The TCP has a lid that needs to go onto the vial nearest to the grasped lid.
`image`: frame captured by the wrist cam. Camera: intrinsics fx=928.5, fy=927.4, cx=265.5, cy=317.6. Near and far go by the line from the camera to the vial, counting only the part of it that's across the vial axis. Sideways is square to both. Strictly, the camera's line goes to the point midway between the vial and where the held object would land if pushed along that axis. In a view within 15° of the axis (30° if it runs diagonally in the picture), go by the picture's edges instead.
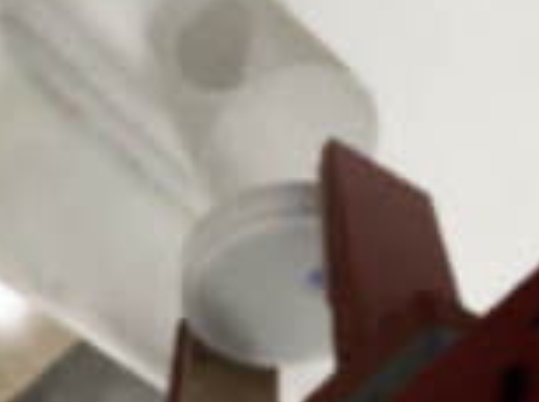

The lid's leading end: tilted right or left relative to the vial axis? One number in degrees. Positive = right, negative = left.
16
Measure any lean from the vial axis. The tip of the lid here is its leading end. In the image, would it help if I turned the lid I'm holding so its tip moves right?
No
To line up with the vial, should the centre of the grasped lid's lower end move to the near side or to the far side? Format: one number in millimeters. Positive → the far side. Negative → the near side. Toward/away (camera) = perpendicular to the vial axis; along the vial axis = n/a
-9
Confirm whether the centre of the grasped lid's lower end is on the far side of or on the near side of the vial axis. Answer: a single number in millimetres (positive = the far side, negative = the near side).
9
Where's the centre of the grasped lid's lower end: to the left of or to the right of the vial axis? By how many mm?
left, 14 mm
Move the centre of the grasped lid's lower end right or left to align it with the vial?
right
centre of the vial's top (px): (294, 153)
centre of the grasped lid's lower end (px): (287, 265)
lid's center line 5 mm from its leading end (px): (289, 283)
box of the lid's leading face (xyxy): [178, 179, 394, 338]
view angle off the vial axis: 39°
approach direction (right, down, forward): [-0.35, -0.63, 0.69]
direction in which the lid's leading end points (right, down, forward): [-0.08, -0.73, 0.68]
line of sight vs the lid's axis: 44°
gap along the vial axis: 17 mm
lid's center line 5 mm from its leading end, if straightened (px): (296, 280)
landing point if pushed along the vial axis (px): (256, 217)
